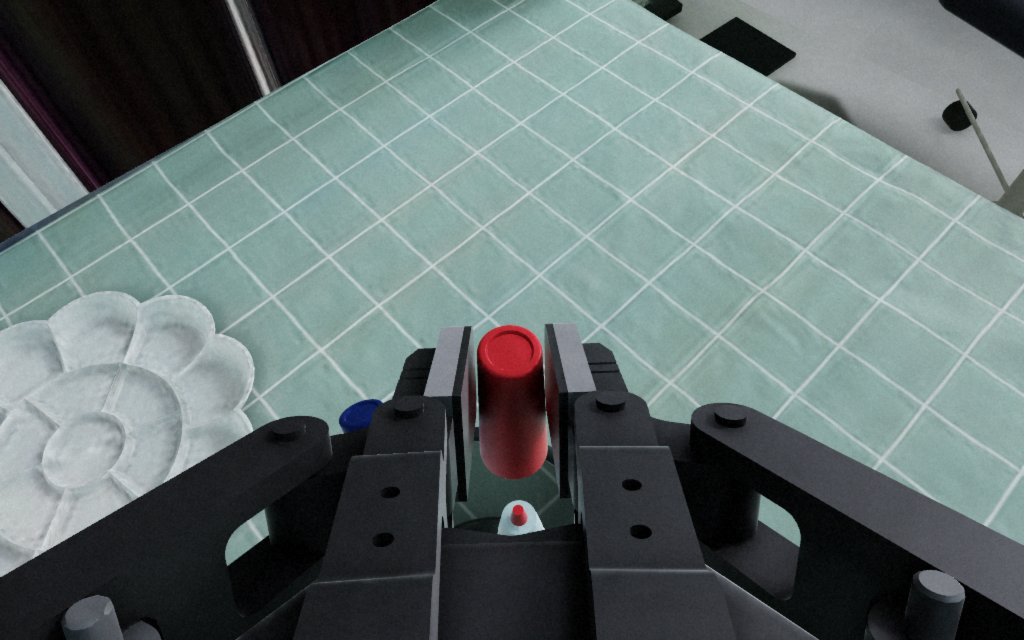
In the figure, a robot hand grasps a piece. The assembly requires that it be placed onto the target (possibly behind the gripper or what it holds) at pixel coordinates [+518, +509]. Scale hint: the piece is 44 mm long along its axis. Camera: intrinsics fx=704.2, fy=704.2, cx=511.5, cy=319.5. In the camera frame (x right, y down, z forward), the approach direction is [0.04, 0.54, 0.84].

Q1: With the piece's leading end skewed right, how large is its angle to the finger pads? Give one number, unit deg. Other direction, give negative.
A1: 0

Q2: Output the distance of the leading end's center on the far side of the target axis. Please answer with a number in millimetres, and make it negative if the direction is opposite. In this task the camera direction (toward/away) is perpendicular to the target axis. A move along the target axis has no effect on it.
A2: +8.3

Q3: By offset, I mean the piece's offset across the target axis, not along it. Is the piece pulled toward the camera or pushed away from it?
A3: pushed

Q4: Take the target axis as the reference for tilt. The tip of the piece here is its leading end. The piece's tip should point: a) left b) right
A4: b

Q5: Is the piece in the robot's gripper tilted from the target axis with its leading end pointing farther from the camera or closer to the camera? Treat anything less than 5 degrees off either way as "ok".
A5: ok

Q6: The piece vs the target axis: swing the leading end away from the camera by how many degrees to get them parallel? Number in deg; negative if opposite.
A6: +4

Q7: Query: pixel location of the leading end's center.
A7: (513, 448)

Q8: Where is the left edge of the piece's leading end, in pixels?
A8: (479, 451)

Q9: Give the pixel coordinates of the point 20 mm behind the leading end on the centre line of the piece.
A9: (512, 408)

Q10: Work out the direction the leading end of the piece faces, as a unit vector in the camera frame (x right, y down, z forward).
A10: [0.02, 0.60, 0.80]

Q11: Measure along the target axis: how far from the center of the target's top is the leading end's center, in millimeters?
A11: 23.9 mm

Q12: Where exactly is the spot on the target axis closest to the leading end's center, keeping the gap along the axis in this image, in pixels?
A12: (514, 479)

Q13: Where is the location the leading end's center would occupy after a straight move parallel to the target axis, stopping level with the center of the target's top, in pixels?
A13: (517, 480)
